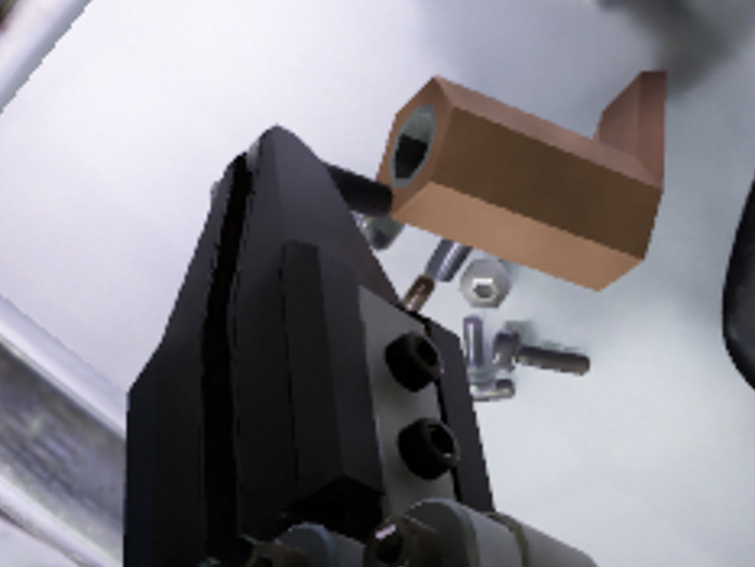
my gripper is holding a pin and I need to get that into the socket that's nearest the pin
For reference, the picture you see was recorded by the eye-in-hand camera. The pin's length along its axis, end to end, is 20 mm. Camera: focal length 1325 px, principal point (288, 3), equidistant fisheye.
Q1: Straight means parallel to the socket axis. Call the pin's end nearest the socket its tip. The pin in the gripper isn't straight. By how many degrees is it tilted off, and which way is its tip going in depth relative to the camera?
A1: 13°, tip away from the camera

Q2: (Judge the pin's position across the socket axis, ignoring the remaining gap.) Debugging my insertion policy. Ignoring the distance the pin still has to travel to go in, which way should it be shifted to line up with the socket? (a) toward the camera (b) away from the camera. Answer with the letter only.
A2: b

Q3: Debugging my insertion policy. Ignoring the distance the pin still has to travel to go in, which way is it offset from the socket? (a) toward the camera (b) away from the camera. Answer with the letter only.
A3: a
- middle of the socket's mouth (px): (412, 145)
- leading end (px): (382, 203)
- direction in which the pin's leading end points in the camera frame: [0.79, 0.36, 0.49]

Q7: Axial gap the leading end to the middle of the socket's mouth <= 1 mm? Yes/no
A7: no
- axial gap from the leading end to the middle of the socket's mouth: 3.2 mm
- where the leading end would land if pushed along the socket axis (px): (404, 211)
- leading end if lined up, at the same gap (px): (391, 137)
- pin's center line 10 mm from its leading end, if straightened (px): (312, 177)
